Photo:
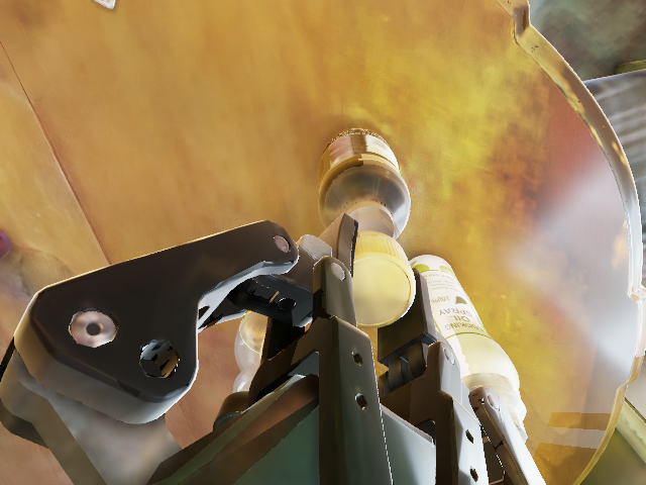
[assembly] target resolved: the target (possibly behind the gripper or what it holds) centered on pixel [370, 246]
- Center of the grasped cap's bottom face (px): (365, 268)
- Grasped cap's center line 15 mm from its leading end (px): (369, 286)
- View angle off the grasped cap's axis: 27°
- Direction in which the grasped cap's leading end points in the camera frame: [0.03, -0.38, 0.93]
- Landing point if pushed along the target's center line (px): (363, 253)
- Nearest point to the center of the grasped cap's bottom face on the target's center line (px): (373, 261)
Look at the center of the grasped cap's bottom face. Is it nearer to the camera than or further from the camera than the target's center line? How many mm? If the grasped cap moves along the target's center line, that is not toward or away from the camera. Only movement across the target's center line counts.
2.7 mm further
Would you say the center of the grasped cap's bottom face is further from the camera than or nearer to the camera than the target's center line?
Further
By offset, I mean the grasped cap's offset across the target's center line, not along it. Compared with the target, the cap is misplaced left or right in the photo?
Left
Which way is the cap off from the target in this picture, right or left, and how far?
Left, 3.4 mm
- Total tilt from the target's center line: 1°
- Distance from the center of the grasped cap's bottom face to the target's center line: 4.3 mm
